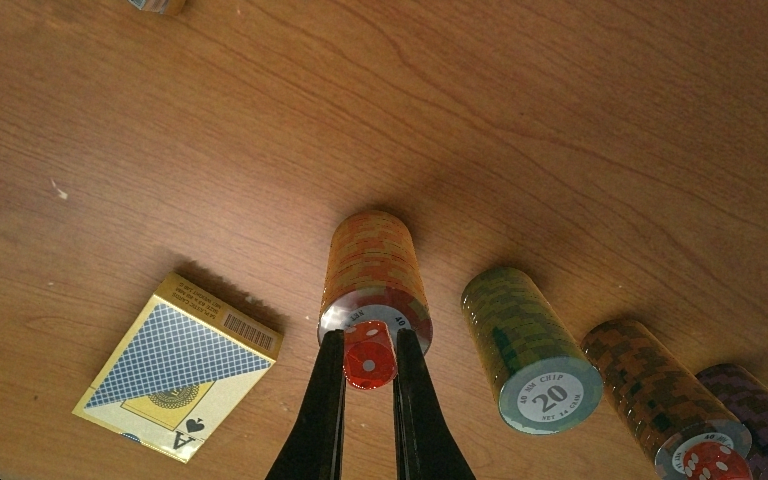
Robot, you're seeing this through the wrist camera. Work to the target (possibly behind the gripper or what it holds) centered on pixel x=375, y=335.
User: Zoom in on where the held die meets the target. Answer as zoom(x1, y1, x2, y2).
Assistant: zoom(200, 220, 460, 480)
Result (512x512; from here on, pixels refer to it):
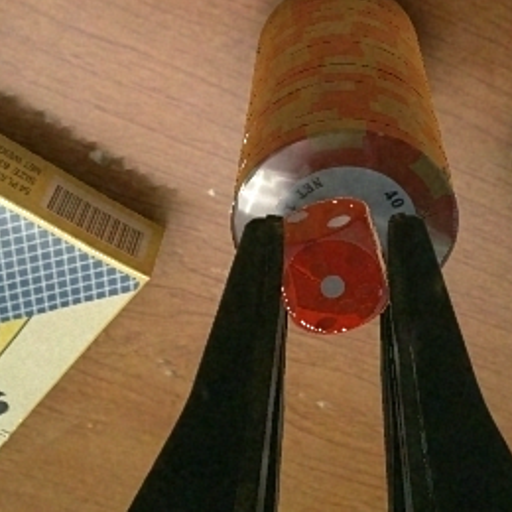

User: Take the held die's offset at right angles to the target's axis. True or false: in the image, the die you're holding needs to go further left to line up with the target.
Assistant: False

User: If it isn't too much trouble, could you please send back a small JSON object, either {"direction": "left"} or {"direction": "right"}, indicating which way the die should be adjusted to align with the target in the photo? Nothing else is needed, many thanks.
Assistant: {"direction": "right"}

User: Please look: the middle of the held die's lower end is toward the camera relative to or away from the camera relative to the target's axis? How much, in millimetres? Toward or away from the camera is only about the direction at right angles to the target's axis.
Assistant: 0 mm

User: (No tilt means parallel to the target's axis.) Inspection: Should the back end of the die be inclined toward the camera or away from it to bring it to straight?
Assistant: The back end should be inclined 14.7° away from the camera.

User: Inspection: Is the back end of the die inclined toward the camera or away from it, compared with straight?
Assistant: The back end is inclined 14.7° toward the camera.

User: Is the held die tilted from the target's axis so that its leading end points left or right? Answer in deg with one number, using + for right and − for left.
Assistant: -0.6
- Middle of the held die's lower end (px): (331, 243)
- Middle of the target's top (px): (345, 227)
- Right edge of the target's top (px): (459, 223)
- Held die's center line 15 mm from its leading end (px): (332, 284)
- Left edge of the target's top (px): (230, 230)
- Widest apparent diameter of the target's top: 228 px
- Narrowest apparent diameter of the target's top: 185 px
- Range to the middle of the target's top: 14.9 cm
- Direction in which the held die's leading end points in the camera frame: [-0.05, -0.18, 0.98]
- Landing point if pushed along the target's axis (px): (331, 228)
